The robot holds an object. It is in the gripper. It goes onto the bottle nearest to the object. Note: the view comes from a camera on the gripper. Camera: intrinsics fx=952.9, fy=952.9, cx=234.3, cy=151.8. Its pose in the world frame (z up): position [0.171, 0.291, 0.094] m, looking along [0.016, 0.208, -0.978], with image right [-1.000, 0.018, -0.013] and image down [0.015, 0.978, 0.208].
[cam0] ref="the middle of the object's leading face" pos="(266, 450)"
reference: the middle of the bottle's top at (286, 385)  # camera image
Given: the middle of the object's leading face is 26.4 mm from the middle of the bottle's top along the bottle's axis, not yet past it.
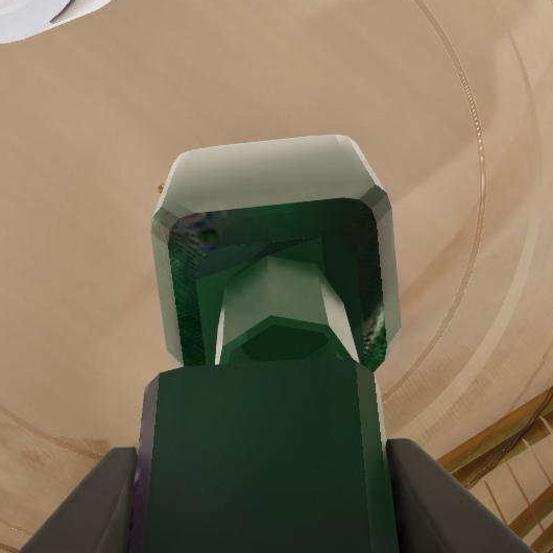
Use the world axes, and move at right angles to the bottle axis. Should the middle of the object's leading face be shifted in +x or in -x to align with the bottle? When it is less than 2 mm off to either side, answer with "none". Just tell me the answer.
-x

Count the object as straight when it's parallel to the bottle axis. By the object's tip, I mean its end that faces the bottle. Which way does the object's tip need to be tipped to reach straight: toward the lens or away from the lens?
Away from the lens, by 14°.

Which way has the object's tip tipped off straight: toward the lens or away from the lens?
Toward the lens, by 14°.

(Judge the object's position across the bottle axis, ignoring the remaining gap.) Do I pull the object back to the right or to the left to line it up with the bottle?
right

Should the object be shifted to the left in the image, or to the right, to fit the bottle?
It should be shifted to the right.

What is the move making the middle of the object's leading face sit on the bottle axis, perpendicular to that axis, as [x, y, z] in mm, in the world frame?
[-3.7, 3.7, 0.0]

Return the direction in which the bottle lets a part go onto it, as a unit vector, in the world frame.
[0.00, 0.00, -1.00]

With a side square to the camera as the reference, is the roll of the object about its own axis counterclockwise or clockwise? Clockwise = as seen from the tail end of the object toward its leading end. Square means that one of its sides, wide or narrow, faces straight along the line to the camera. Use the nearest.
counterclockwise

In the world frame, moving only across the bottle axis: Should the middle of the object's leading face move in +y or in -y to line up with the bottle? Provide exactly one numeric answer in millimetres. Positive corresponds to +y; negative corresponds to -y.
+3.7

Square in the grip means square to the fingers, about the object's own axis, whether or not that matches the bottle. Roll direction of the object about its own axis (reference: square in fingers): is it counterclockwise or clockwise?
counterclockwise

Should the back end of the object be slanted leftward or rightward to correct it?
It should be slanted rightward.

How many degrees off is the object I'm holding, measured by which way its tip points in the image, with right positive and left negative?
2°

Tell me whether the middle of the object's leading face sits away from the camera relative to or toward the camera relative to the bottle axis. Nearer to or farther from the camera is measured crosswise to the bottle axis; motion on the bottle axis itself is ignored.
toward

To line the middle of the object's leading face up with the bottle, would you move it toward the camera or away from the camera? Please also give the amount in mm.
away, 3.9 mm

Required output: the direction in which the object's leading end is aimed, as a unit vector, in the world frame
[-0.02, -0.24, -0.97]

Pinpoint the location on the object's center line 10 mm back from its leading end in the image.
(266, 510)

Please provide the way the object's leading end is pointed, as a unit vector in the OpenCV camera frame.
[0.02, -0.44, 0.90]

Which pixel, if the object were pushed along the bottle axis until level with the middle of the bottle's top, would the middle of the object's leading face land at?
(263, 363)
